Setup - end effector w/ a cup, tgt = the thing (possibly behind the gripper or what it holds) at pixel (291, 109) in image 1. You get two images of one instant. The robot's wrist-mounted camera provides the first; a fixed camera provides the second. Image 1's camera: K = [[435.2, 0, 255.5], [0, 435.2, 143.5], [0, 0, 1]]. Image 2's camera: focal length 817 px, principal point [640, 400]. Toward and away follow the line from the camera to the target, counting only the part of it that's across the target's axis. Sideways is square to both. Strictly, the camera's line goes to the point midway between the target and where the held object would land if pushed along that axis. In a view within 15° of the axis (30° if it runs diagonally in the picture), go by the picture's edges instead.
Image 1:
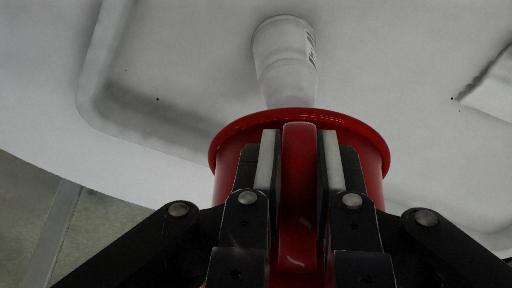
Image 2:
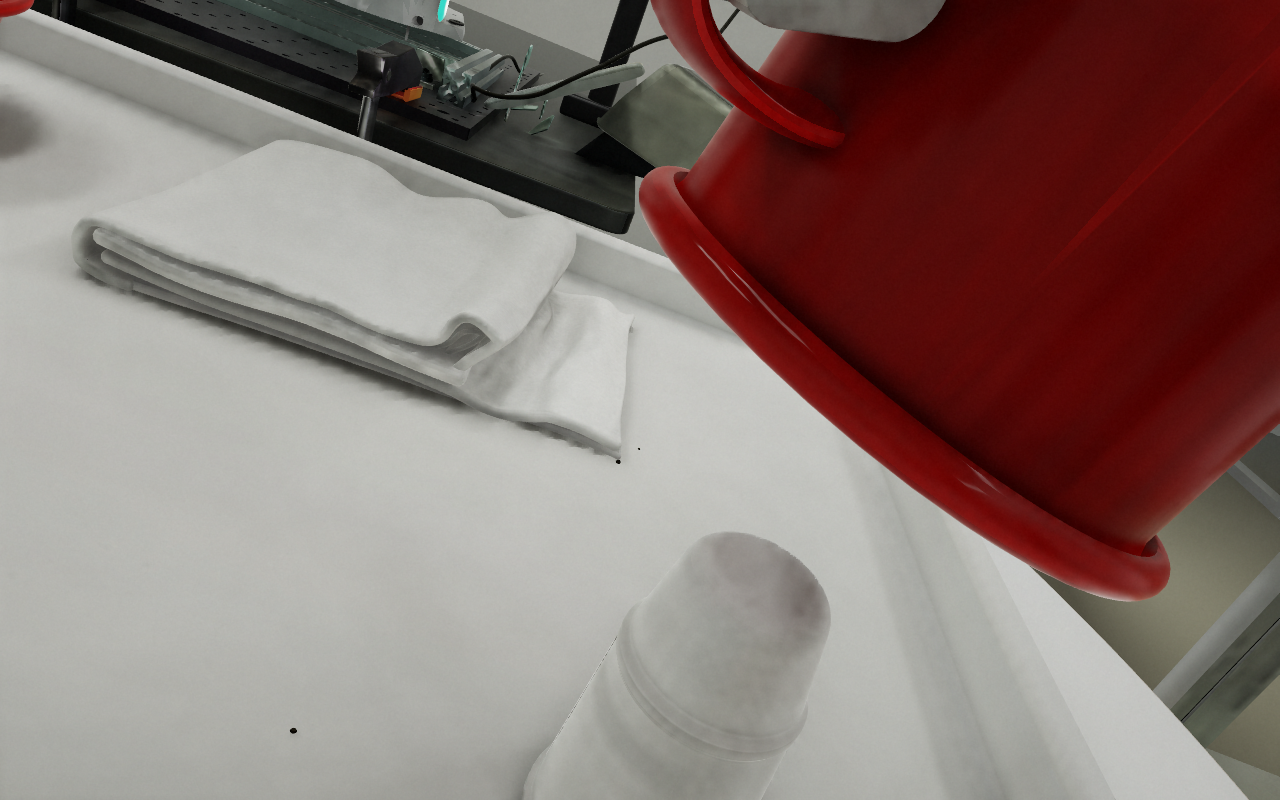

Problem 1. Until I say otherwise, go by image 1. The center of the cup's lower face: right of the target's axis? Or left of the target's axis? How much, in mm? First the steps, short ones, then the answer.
Leading end at [297, 159], target at [291, 109]
Gap along the axis ≈ 40.9 mm
Pushed straight on, it lands at [291, 109]
Its miss has a component of 0.4 px right
Scale that way ≈ 1.72 px/mm
Offset = 0.4 / 1.72 = 0.2 mm
Final answer: right, 0.2 mm

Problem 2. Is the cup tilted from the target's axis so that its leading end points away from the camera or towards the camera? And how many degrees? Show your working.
Leading end at [297, 159]
50 mm back along its center line: [295, 253]
If it were straight, that would be at [306, 243]
The difference has a component of 12.1 px away from the camera
At about 1.24 px/mm, that's 12.1 / 1.24 = 9.8 mm
Its back end leans asin(9.8 / 50) = 11° that way, so its leading end points towards the camera
Final answer: towards, 11°

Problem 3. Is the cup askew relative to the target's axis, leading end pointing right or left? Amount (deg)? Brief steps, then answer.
Leading end at [297, 159]
50 mm back along its center line: [295, 253]
If it were straight, that would be at [306, 243]
The difference has a component of 11.7 px left
At about 2.27 px/mm, that's 11.7 / 2.27 = 5.2 mm
Its back end leans asin(5.2 / 50) = 6° that way, so its leading end points right
Final answer: right, 6°
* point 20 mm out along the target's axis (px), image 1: [293, 132]
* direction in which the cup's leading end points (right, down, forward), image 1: [0.06, -0.83, 0.56]
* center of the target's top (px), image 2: [766, 571]
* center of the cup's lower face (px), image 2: [879, 371]
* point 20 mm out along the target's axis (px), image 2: [818, 480]
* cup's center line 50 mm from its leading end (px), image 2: [1134, 78]
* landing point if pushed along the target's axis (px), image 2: [767, 570]
